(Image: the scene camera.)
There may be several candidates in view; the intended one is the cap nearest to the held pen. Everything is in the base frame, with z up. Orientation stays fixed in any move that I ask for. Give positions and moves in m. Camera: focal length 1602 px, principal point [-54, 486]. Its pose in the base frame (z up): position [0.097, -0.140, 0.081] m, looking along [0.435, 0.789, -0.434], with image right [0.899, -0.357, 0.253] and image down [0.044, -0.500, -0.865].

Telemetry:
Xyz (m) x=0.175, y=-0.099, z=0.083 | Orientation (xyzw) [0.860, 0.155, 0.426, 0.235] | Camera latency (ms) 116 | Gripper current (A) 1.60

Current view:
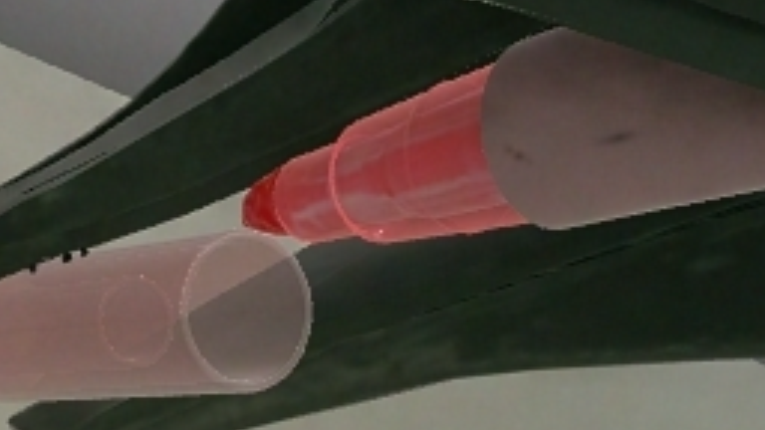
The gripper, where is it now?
x=0.175, y=-0.099, z=0.083
